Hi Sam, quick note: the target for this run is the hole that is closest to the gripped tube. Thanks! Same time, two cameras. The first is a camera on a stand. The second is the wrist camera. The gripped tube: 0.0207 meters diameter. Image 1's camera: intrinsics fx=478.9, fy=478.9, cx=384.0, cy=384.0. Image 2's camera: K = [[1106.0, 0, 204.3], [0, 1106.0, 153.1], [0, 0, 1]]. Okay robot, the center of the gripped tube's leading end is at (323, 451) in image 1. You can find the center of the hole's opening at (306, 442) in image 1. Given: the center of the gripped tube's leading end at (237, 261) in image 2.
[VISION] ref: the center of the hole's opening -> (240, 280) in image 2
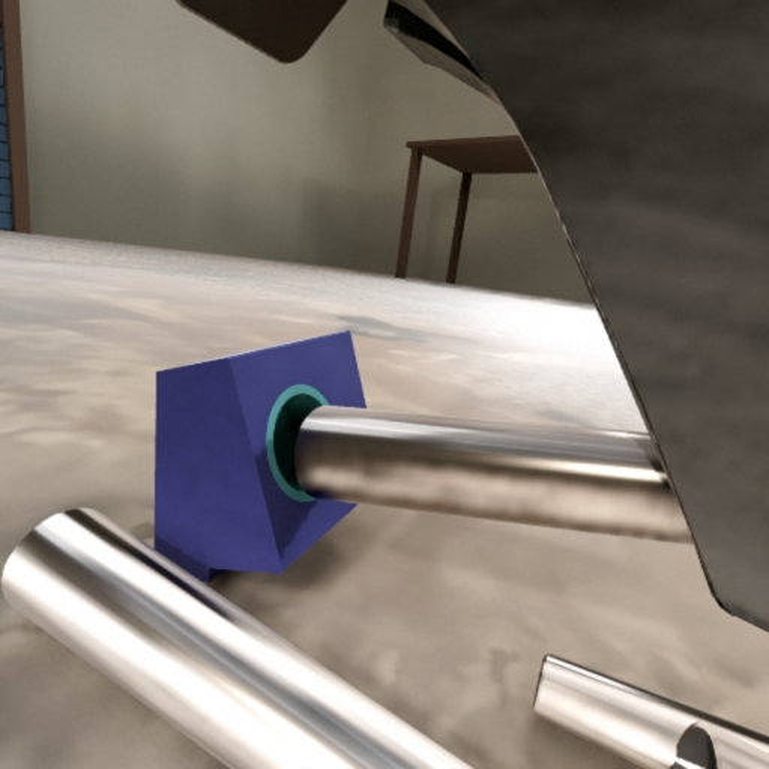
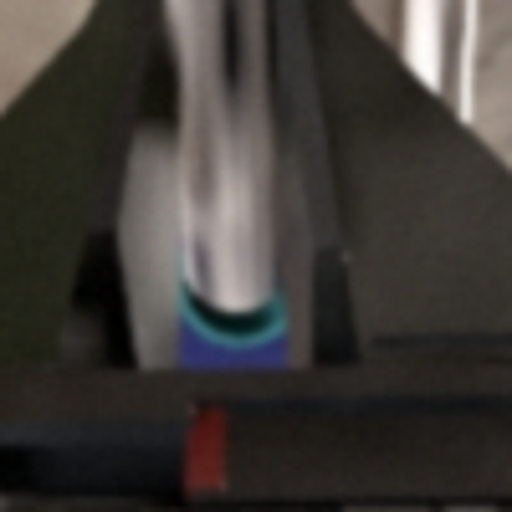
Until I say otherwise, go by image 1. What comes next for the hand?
Swing the gripped tube's rear end 8° up in the image and 2° away from the camera, pivoting on its leading end. Move the gripped tube 2.4 mm up in the image and 0.9 mm towards the camera. Then push it straight in.
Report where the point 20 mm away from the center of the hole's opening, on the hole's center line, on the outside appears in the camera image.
(383, 436)
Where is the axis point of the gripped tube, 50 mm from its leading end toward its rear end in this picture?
(554, 475)
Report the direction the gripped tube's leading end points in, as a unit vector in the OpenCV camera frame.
[-0.86, -0.01, 0.51]
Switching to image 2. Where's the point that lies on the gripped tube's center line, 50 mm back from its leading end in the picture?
(231, 133)
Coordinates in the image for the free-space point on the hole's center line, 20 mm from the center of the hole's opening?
(231, 250)
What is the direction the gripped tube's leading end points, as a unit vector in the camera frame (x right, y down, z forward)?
[0.04, 0.49, 0.87]
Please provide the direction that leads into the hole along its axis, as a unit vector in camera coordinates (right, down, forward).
[0.11, 0.38, 0.92]
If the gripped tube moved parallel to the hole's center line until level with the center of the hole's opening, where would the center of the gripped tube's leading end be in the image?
(238, 267)
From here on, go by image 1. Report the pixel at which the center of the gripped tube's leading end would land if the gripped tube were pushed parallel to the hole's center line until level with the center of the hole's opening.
(309, 452)
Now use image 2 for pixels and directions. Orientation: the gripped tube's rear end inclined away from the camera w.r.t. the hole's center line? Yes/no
Yes
